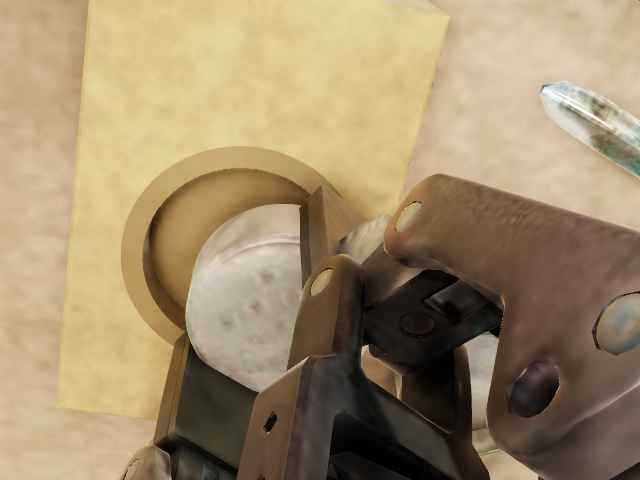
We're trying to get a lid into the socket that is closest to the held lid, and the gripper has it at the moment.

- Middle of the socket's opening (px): x=241, y=262
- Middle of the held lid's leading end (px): x=281, y=282
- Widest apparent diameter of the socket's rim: 198 px
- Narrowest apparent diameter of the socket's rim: 179 px
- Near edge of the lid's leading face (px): x=286, y=201
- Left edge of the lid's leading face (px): x=190, y=279
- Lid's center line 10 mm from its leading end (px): x=281, y=307
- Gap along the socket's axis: 0.46 cm
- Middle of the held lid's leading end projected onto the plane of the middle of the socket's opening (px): x=281, y=273
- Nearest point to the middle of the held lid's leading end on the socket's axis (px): x=240, y=272
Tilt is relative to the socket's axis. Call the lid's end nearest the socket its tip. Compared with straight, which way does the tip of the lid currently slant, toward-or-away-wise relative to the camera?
Toward the camera
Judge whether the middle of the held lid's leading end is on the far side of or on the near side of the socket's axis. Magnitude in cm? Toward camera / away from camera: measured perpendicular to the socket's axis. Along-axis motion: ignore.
0.23 cm to the far side
